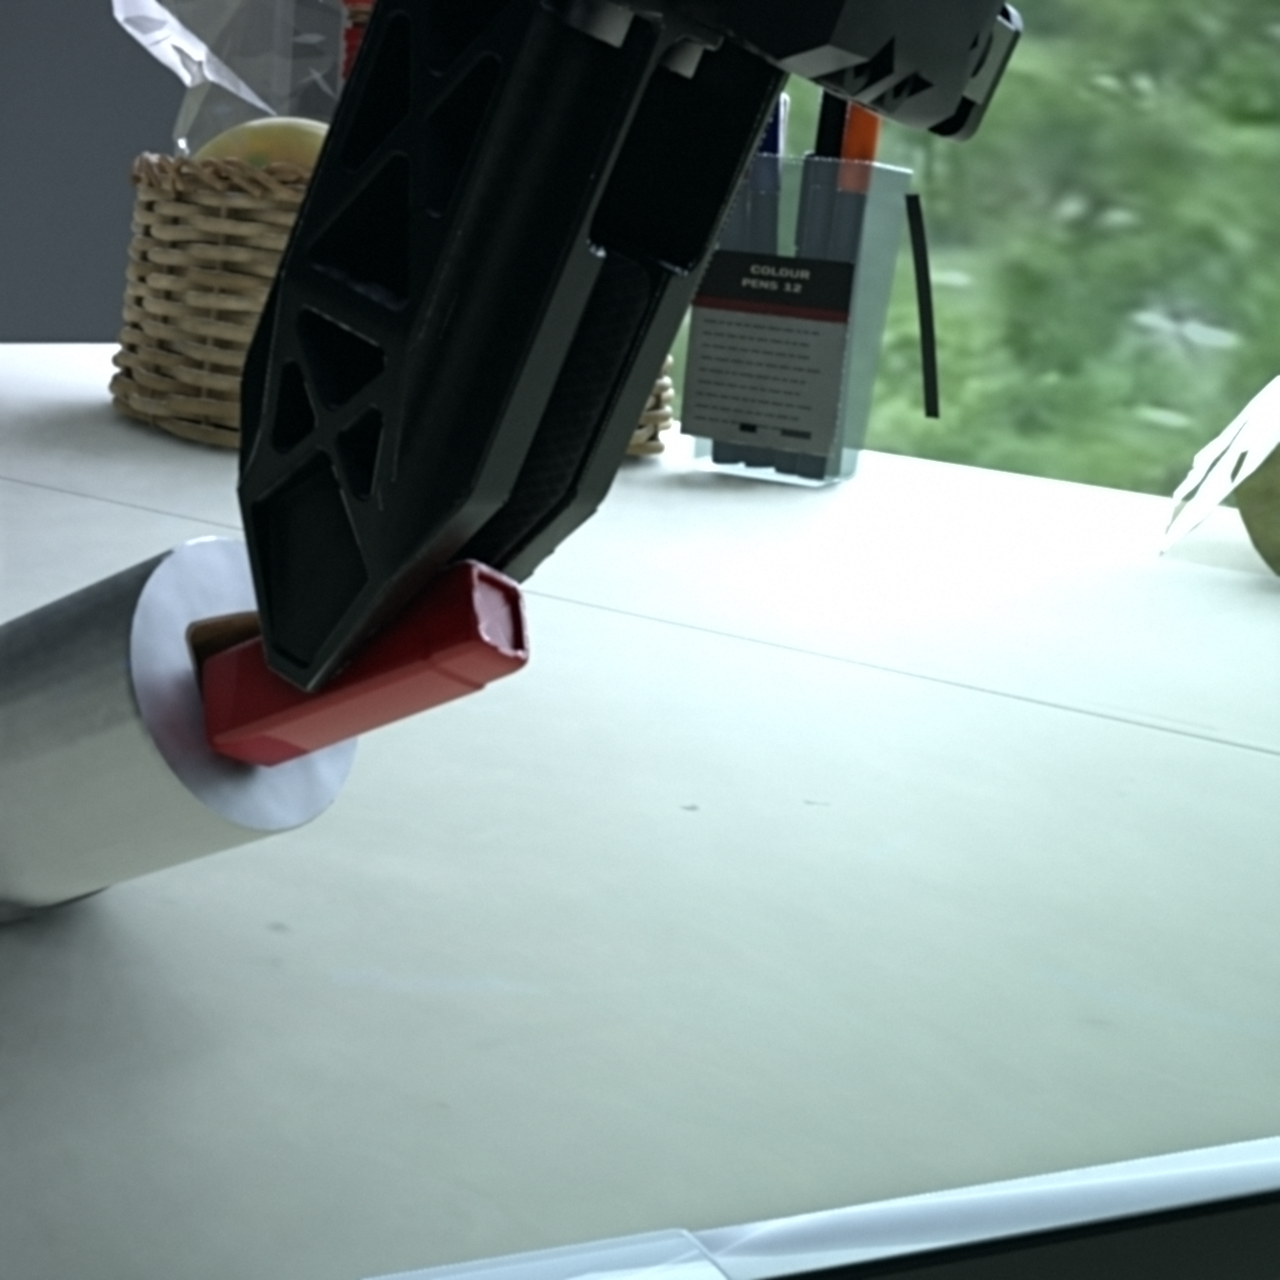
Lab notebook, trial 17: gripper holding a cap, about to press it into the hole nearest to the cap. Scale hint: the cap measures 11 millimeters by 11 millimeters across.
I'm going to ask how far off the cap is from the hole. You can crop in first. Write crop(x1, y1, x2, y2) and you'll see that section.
crop(0, 500, 550, 1050)
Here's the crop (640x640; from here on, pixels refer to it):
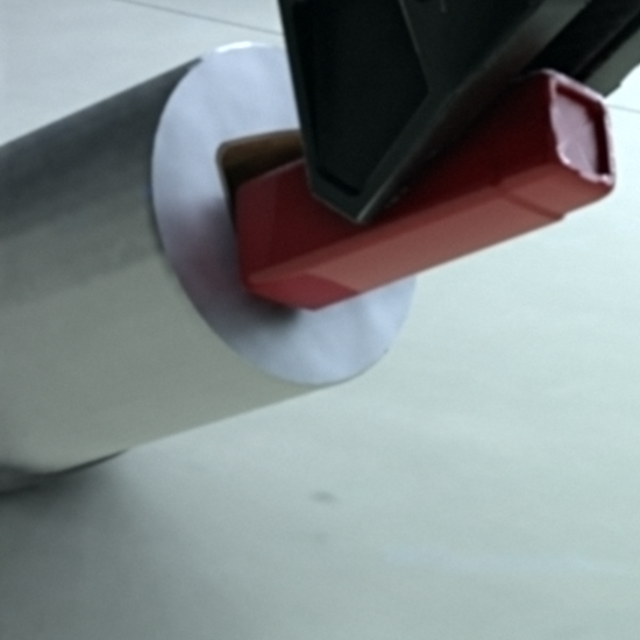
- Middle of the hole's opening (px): (293, 212)
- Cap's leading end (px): (277, 248)
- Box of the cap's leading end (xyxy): [233, 178, 320, 317]
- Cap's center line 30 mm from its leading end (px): (536, 148)
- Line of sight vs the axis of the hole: 46°
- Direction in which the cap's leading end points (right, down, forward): [-0.84, 0.31, 0.45]
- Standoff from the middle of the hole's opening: 1.2 mm
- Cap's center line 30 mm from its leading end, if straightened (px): (516, 161)
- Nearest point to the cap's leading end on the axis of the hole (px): (302, 208)
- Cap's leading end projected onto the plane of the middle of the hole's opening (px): (268, 252)

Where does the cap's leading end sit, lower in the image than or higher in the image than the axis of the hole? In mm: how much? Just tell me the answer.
Lower, 2.7 mm

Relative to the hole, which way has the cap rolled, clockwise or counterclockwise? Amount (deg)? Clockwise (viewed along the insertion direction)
Clockwise, 22°

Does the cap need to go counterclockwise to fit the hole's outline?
Yes

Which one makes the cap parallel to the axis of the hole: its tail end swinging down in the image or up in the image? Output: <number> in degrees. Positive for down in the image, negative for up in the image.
+1

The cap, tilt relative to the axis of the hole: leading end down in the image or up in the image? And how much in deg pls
Down, 1°

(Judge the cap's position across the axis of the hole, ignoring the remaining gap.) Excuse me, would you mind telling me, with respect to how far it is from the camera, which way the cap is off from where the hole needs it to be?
Too near the camera

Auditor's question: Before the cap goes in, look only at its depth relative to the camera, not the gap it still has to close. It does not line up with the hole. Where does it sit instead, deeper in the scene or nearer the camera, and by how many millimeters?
Nearer the camera, 4.8 mm

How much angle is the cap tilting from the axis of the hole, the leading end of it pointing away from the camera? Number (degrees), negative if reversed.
-6

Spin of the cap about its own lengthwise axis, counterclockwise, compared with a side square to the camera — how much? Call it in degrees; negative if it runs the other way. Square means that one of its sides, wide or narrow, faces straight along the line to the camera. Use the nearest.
-28
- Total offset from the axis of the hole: 5.5 mm
